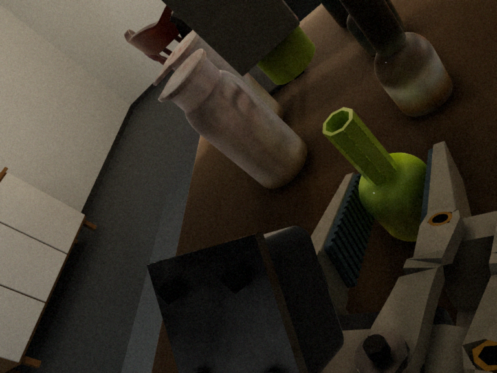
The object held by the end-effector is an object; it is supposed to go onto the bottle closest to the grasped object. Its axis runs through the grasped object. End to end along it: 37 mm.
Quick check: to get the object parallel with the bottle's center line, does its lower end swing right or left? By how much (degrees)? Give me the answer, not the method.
Left, 0.4 degrees
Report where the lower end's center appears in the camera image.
(294, 65)
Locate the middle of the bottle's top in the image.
(336, 121)
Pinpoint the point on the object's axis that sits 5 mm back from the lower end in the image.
(284, 54)
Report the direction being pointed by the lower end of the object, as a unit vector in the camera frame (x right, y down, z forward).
[0.69, 0.54, 0.49]
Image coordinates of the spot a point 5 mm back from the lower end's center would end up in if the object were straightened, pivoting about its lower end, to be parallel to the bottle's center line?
(285, 54)
